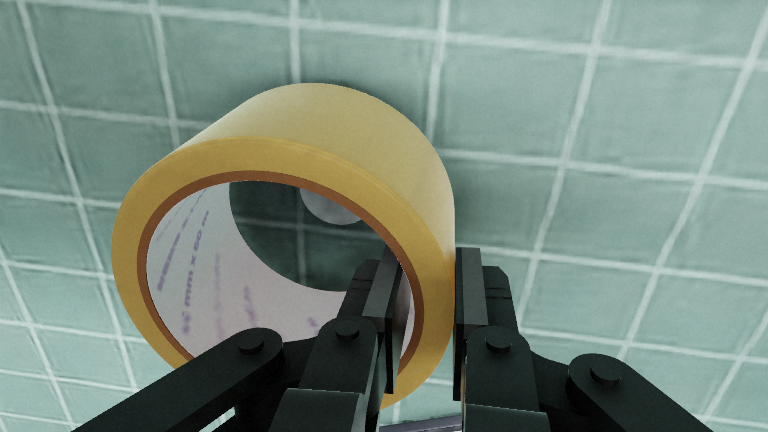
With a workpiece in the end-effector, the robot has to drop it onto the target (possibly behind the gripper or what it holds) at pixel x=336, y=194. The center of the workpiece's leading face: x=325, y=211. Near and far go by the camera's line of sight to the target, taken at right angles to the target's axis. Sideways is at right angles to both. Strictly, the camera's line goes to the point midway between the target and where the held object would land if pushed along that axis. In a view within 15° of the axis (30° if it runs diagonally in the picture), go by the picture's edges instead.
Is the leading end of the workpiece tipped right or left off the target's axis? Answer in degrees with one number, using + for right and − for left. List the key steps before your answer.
Leading end at x=325, y=211
50 mm back along its center line: x=282, y=295
If it were straight, that would be at x=285, y=297
The difference has a component of 3.0 px left
At about 3.62 px/mm, that's 3.0 / 3.62 = 0.8 mm
Its tail end leans asin(0.8 / 50) = 1° that way, so its leading end points right
Answer: 1
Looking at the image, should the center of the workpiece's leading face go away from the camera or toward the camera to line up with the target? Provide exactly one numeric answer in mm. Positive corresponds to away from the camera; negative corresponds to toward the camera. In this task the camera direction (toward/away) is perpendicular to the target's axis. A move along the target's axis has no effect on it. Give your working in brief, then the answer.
Leading end at x=325, y=211, target at x=336, y=194
Gap along the axis ≈ 2.4 mm
Pushed straight on, it lands at x=326, y=208
Its miss has a component of 16.6 px away from the camera
Scale that way ≈ 2.32 px/mm
Offset = 16.6 / 2.32 = 7.2 mm
Answer: -7.2
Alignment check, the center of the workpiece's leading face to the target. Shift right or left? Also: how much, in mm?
Right, 0.9 mm
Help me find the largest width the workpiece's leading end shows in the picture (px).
259 px
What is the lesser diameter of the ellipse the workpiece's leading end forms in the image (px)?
220 px
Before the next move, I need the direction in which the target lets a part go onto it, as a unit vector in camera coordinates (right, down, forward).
[0.12, -0.49, 0.86]
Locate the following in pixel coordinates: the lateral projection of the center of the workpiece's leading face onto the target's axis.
x=334, y=197
